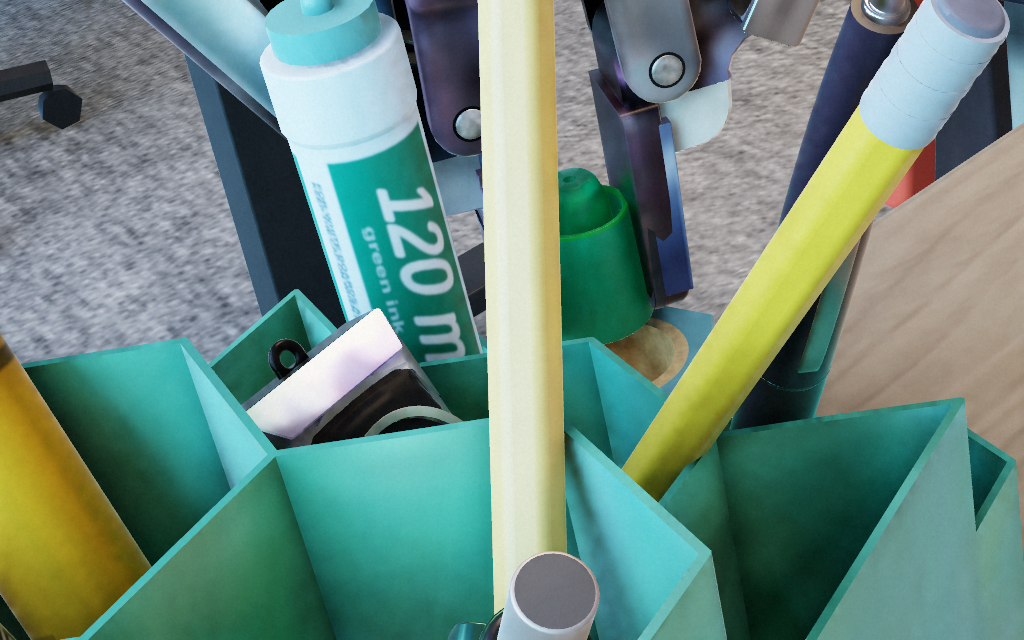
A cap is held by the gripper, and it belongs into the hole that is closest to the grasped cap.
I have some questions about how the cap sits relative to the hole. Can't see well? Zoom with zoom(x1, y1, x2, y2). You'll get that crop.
zoom(420, 80, 810, 470)
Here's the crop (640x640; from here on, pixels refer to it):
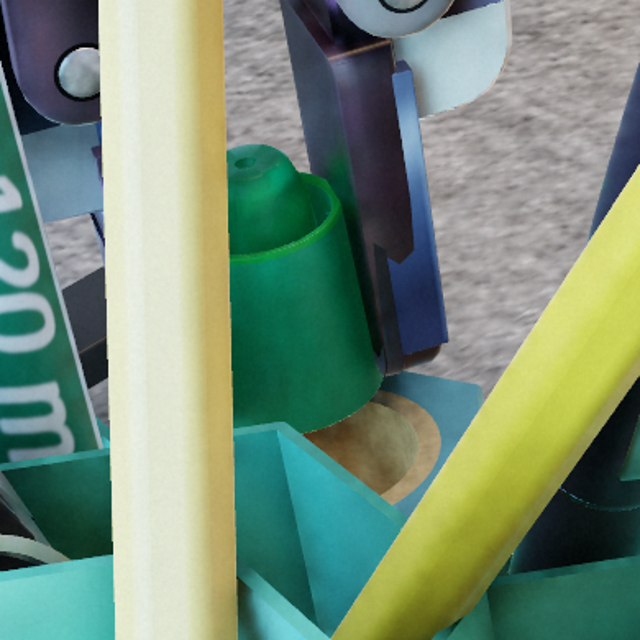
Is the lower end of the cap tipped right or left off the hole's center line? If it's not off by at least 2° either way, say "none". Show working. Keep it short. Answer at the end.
Lower end at (293, 385)
20 mm back along its center line: (257, 220)
If it were straight, that would be at (259, 219)
The difference has a component of 1.4 px left
At about 9.98 px/mm, that's 1.4 / 9.98 = 0.1 mm
Its back end leans asin(0.1 / 20) = 0° that way
=> none
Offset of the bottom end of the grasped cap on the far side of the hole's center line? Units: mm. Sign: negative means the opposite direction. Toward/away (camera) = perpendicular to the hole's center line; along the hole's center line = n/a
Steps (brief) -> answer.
Lower end at (293, 385), hole at (314, 457)
Gap along the axis ≈ 3.0 mm
Pushed straight in, it lands at (298, 409)
Its miss has a component of 50.6 px to the far side
Scale that way ≈ 5.28 px/mm
Offset = 50.6 / 5.28 = 9.6 mm
=> 9.6
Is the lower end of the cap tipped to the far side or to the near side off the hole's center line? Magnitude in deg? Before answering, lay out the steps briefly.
If it were straight, the cap would be seen about 58° from end-on
It's seen about 58° from end-on
Its back end leans 58 - 58 = 0°
=> 0°
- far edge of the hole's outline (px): (303, 402)
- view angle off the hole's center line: 57°
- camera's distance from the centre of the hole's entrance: 30.2 cm
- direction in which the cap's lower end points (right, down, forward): [0.20, 0.82, 0.53]
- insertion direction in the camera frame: [0.20, 0.83, 0.52]
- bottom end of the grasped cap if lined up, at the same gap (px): (309, 433)
